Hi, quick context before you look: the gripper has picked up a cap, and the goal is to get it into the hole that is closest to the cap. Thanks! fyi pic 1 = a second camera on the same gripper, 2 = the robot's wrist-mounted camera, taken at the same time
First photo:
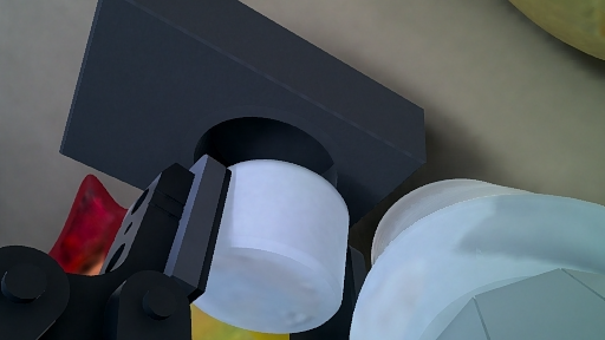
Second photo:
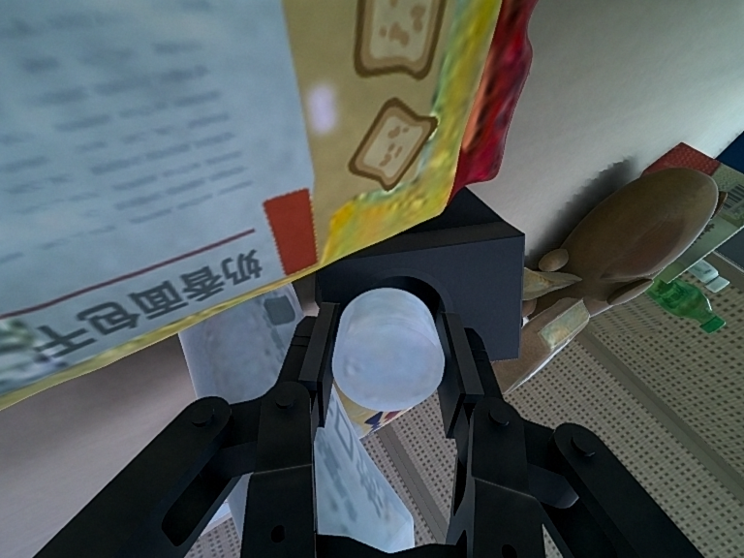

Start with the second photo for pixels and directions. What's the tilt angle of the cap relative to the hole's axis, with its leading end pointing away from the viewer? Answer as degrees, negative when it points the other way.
0
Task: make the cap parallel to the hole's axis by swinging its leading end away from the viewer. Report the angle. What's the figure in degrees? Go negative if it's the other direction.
0
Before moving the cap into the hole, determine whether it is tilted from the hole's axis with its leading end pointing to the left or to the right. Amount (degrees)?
0°
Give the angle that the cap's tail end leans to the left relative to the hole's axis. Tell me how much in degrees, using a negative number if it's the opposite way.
0
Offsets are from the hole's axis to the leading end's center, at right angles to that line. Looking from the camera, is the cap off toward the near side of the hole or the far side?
Near side
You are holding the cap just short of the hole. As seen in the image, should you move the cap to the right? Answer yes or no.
Yes
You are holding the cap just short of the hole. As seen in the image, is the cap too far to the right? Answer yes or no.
No
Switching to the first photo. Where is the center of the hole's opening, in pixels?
[264, 173]
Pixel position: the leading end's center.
[276, 210]
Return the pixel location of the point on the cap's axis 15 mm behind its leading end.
[265, 258]
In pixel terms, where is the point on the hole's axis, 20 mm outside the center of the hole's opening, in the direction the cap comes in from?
[247, 233]
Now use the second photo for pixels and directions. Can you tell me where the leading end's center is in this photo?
[386, 329]
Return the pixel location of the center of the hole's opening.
[399, 318]
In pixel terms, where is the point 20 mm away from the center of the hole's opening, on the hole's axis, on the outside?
[403, 346]
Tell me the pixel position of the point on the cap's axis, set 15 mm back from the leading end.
[387, 352]
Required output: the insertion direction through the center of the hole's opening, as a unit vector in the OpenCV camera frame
[0.01, -0.40, 0.92]
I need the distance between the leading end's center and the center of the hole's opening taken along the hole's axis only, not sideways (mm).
8.8
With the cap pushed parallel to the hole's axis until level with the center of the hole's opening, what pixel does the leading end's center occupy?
[385, 318]
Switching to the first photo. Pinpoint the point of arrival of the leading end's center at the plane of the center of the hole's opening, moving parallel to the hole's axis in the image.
[282, 185]
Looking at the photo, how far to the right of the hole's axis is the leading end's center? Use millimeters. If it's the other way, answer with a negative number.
+5.4
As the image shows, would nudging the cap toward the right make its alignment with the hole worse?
Yes
